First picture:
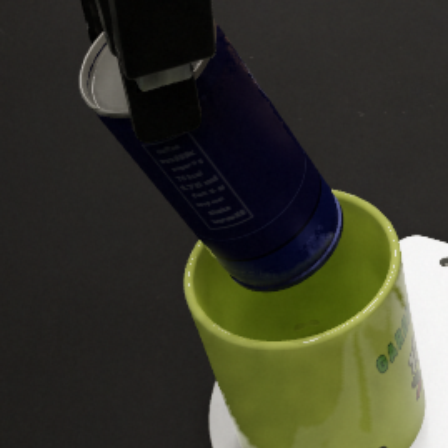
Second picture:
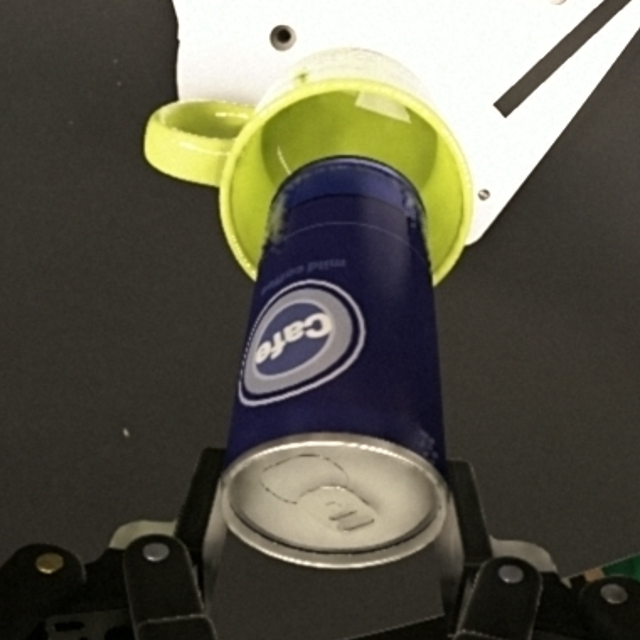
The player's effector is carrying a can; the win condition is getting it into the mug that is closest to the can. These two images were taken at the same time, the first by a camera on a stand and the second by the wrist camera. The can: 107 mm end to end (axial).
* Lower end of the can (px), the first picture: (284,237)
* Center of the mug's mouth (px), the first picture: (290,262)
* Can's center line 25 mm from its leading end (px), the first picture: (254,199)
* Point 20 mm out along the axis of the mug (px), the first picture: (281,226)
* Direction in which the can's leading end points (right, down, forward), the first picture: [0.40, 0.54, 0.74]
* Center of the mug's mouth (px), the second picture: (346,206)
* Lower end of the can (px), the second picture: (347,221)
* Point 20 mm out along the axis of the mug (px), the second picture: (345,227)
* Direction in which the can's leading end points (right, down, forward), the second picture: [0.04, -0.66, 0.75]
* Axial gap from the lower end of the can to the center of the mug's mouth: 14.4 mm
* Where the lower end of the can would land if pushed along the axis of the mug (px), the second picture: (348,206)
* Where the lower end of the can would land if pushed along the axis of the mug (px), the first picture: (291,263)
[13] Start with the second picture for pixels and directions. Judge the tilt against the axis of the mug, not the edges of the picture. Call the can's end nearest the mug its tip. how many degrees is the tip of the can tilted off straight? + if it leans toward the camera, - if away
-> +16°
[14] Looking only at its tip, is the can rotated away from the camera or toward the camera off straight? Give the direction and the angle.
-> Toward the camera, 16°
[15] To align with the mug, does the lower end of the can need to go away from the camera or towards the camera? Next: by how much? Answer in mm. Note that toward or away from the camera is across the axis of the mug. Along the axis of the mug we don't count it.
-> 0.2 mm towards
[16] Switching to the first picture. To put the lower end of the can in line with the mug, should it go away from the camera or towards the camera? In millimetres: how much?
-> 0.5 mm away
